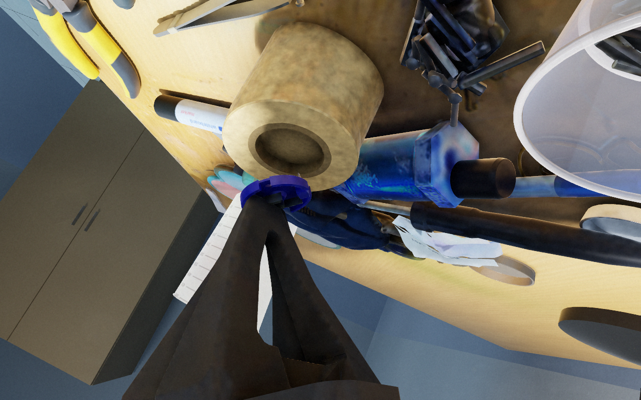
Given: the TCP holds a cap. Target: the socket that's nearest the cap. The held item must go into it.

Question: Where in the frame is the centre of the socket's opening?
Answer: (289, 153)
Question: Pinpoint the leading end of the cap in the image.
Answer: (273, 182)
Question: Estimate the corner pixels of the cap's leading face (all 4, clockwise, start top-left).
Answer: (245, 188), (298, 172), (301, 176), (249, 191)
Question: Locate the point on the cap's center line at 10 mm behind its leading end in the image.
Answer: (277, 204)
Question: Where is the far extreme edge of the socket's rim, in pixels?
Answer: (284, 172)
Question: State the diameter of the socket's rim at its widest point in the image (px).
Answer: 71 px
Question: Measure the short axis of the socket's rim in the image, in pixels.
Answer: 43 px
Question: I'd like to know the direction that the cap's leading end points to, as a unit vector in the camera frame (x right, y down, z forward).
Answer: [-0.21, -0.88, 0.43]
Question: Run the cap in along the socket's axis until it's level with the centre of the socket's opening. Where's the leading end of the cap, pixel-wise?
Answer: (283, 148)
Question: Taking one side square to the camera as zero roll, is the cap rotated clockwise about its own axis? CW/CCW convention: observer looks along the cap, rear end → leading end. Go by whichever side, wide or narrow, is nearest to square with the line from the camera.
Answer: no
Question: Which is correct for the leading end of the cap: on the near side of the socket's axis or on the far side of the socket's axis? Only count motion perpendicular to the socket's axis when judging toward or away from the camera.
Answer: near side
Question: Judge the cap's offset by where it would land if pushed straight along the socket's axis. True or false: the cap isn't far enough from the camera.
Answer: True
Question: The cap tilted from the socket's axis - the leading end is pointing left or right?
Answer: left
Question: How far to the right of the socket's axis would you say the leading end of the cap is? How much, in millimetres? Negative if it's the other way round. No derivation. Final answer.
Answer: -3.2
